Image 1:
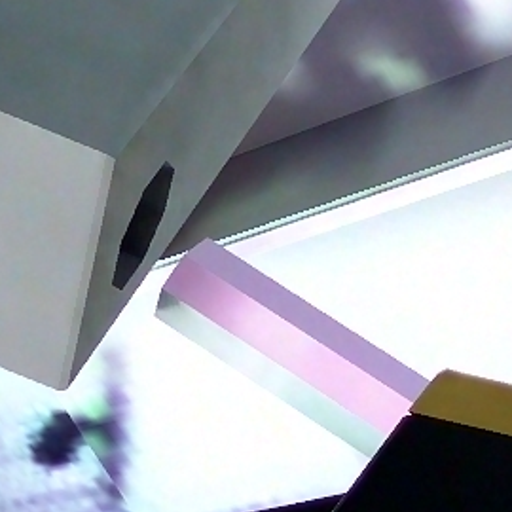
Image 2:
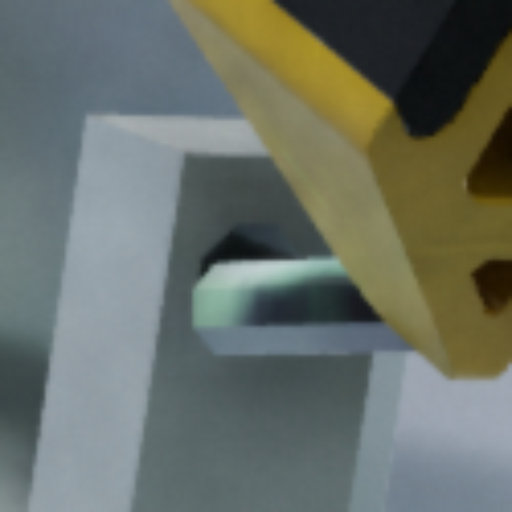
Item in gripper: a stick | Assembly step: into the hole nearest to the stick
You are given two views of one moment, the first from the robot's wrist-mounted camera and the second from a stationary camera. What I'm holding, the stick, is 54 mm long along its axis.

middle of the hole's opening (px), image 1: [143, 226]

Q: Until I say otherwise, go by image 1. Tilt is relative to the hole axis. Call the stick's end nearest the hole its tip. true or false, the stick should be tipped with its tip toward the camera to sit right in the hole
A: true

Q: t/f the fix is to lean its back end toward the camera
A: false

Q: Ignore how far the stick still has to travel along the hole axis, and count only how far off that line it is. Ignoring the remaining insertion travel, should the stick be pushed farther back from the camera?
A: No.

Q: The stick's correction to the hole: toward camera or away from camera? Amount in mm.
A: Toward camera, 3.8 mm.
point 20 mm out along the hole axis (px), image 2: [393, 344]
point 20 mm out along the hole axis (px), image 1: [386, 324]
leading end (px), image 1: [186, 280]
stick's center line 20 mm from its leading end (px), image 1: [394, 416]
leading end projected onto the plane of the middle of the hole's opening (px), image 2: [202, 297]
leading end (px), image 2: [230, 309]
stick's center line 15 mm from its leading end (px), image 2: [339, 305]
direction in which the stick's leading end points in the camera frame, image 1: [-0.84, -0.52, 0.18]
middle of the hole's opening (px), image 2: [248, 285]
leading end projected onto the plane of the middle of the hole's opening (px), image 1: [139, 261]

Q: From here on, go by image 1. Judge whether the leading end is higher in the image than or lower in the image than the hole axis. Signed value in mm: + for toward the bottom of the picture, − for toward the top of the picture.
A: 2.7

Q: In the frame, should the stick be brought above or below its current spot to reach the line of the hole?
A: Above

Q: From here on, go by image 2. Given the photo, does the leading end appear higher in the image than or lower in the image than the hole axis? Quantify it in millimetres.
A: lower, 2.4 mm

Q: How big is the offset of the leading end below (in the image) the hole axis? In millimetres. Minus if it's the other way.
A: 2.4

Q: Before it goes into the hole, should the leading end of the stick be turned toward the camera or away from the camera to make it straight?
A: toward
